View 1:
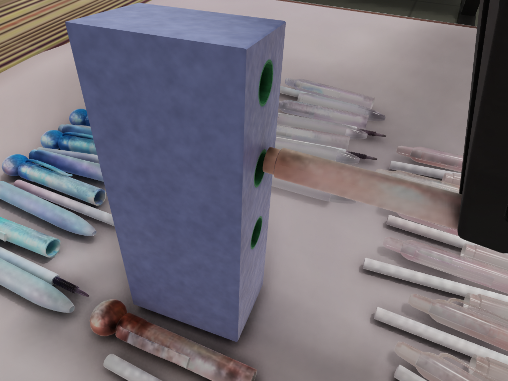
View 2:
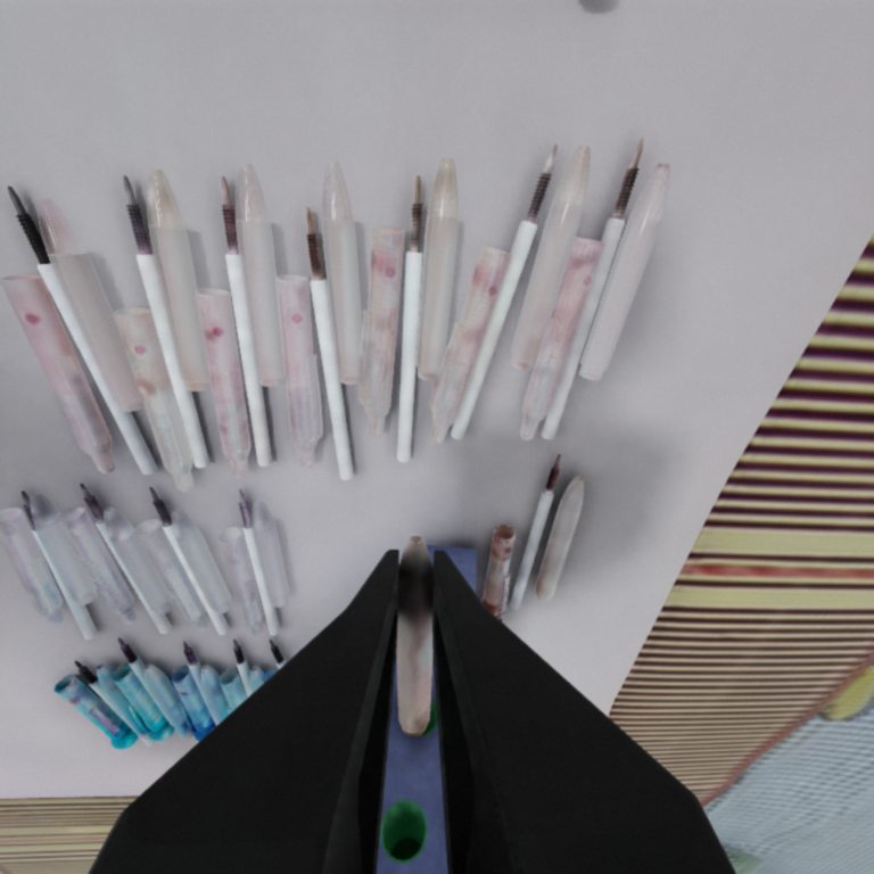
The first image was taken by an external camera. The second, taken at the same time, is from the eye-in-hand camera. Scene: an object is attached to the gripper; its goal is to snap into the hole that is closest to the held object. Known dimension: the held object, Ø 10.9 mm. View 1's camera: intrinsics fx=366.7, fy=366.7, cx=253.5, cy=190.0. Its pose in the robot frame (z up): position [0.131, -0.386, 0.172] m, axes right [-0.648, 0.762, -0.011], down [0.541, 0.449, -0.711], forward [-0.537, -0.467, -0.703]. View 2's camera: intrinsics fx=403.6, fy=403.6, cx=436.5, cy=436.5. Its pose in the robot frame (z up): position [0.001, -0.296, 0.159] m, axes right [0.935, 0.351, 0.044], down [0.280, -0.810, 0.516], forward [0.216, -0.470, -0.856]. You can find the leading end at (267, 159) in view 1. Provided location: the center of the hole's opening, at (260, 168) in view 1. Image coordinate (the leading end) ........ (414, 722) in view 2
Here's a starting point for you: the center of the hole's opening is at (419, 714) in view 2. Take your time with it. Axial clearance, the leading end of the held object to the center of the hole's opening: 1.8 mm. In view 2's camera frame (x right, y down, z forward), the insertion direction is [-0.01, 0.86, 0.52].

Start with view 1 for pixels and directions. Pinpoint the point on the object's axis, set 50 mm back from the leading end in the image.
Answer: (414, 199)
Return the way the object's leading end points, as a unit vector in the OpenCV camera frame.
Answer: [-0.93, -0.28, 0.25]
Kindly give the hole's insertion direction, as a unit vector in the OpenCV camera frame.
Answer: [-0.94, -0.24, 0.25]
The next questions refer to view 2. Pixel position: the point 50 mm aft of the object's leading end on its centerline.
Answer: (415, 631)
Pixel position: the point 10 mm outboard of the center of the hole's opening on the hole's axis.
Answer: (419, 700)
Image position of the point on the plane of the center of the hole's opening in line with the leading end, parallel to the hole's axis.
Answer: (414, 724)
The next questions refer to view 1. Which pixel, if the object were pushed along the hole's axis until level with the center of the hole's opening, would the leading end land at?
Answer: (262, 158)
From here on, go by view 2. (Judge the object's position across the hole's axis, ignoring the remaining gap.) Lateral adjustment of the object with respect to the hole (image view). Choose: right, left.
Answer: Right
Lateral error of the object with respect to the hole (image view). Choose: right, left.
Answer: Left
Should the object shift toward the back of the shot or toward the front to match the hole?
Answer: Toward the back
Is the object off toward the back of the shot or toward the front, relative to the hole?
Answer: Toward the front
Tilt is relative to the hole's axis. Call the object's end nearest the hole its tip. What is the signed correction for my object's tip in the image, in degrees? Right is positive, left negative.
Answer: 1.5°
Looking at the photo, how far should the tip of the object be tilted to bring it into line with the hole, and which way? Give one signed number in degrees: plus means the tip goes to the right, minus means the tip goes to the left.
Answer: 1.5°
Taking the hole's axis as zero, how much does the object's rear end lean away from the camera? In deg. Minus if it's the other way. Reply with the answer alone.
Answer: 1.9
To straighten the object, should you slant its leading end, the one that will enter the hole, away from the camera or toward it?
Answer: away
